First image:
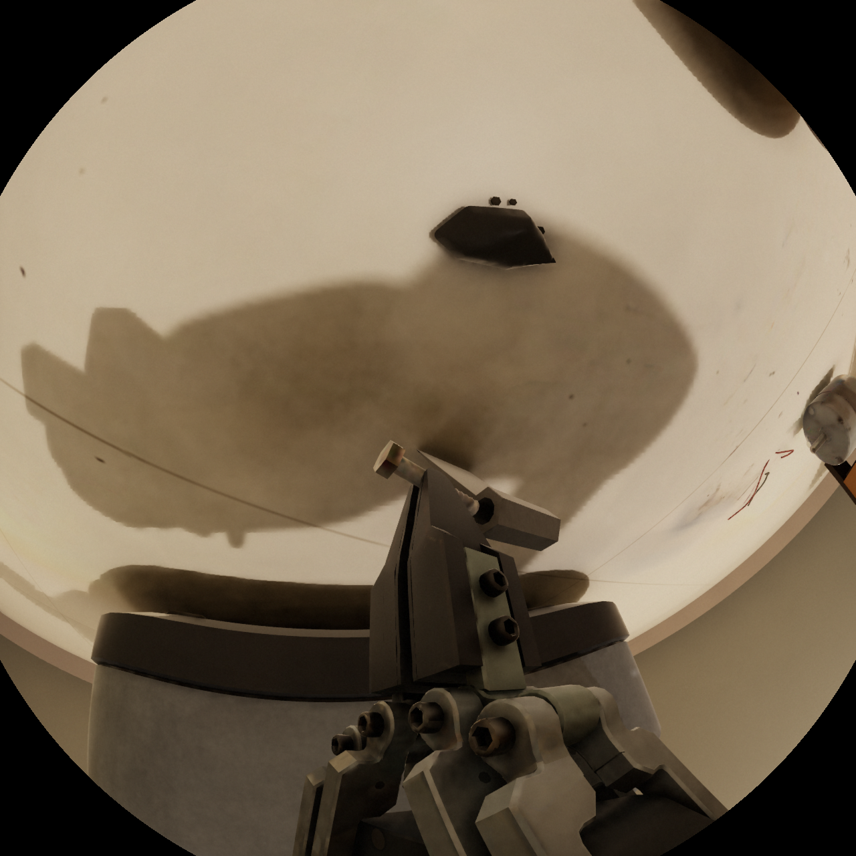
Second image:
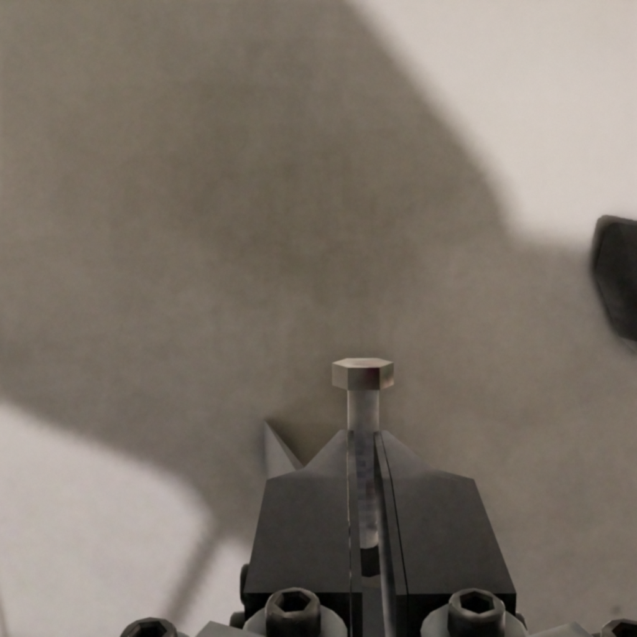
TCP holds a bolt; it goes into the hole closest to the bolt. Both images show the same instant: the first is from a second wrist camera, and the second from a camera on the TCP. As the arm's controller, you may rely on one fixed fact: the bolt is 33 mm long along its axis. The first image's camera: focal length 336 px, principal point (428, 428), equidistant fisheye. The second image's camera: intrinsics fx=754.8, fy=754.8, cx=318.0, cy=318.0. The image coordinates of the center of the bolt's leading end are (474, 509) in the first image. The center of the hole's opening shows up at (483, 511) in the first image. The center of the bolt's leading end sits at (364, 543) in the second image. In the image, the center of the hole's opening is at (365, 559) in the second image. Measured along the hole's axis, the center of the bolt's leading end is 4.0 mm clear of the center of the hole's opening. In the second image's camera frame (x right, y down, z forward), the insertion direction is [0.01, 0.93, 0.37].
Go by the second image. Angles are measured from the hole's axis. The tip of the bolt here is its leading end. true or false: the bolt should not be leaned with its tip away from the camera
false
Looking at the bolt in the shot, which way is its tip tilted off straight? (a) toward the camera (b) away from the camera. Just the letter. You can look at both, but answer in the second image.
a
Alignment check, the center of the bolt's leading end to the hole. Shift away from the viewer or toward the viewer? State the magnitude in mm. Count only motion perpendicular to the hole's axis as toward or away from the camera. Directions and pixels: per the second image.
0 mm
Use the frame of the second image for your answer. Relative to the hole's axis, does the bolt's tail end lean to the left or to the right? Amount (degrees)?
left, 1°
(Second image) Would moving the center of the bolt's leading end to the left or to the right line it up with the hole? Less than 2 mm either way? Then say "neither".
neither
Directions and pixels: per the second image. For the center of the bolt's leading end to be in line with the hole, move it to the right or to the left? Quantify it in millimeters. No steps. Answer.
0 mm
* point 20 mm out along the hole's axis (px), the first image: (435, 494)
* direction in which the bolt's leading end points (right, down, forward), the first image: [0.81, 0.52, 0.27]
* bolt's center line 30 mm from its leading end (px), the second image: (362, 381)
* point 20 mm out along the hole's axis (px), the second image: (366, 467)
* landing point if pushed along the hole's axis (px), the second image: (363, 560)
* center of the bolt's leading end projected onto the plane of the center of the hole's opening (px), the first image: (483, 512)
